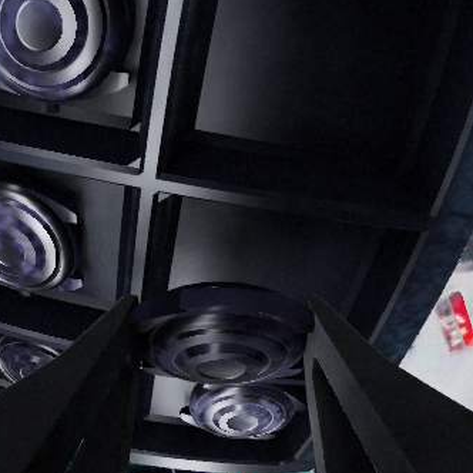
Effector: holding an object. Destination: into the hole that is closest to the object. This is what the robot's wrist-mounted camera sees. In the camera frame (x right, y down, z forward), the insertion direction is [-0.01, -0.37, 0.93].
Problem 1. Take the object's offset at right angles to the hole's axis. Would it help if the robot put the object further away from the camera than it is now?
Yes
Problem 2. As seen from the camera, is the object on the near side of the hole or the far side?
near
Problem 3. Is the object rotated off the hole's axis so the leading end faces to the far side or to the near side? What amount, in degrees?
14.8° to the near side
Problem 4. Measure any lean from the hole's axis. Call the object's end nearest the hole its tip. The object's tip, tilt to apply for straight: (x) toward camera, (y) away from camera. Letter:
y
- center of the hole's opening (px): [271, 308]
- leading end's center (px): [222, 323]
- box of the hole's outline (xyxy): [135, 191, 427, 381]
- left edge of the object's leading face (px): [142, 323]
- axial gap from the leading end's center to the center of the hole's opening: 9.4 mm
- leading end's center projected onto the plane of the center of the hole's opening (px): [222, 297]
